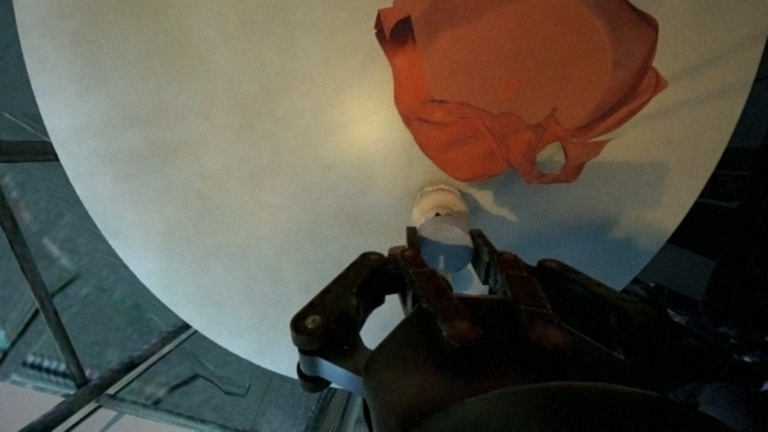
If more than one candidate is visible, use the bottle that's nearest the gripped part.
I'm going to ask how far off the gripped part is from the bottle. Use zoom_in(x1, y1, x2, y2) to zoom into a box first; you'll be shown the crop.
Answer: zoom_in(400, 170, 510, 280)
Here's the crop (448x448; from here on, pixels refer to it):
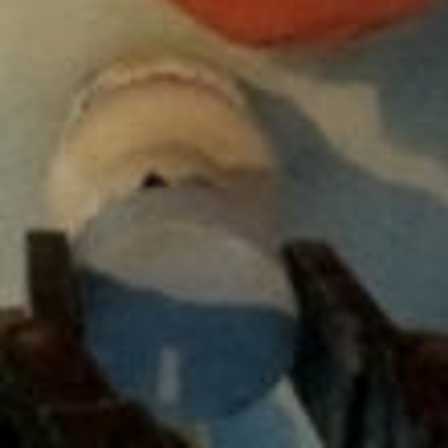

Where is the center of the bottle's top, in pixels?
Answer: [166, 236]

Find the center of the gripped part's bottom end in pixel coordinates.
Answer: [171, 284]

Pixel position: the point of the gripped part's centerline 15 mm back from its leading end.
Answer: [176, 330]

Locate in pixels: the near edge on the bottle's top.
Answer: [159, 166]

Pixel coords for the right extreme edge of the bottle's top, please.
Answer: [242, 230]

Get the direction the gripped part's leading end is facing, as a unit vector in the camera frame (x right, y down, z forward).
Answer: [0.16, -0.41, 0.90]

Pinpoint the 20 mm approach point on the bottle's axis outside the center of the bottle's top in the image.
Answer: [169, 270]

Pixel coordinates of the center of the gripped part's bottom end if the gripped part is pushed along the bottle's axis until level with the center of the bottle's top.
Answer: [165, 226]

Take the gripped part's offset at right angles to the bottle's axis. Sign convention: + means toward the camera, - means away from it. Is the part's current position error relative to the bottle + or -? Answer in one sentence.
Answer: The error is +.

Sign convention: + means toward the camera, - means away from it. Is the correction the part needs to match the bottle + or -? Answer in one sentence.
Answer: The correction is -.

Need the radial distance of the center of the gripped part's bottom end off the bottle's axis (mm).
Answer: 2.4 mm
